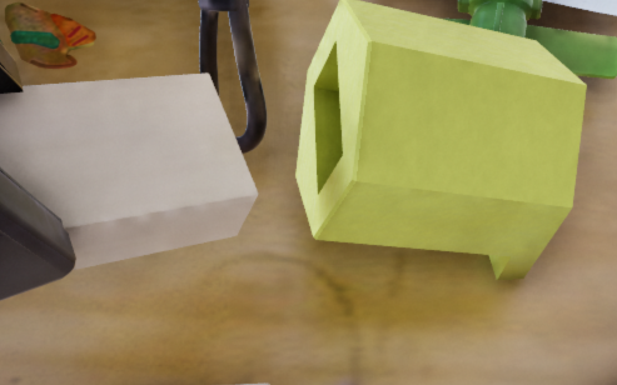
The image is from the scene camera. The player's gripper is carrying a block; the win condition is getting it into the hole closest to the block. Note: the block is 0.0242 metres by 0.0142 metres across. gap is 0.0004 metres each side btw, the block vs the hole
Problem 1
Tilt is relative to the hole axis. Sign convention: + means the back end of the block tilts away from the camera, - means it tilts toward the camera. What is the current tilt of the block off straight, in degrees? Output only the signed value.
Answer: -14
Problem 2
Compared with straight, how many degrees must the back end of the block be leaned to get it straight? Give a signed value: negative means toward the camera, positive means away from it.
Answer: +14°
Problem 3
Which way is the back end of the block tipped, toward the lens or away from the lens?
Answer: Toward the lens
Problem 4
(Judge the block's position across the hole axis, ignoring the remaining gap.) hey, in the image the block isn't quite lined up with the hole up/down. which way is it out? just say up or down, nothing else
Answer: down
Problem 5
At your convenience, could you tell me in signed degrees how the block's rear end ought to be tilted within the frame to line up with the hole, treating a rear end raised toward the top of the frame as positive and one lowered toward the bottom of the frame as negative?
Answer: +14°
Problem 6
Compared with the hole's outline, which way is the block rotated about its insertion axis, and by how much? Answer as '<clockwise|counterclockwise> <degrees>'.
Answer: counterclockwise 3
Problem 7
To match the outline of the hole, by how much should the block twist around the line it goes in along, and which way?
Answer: Clockwise, 3°.
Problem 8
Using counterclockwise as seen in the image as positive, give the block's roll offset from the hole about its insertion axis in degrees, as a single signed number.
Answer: 3
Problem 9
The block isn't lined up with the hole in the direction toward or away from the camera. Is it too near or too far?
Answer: Too near
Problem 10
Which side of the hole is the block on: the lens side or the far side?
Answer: the lens side
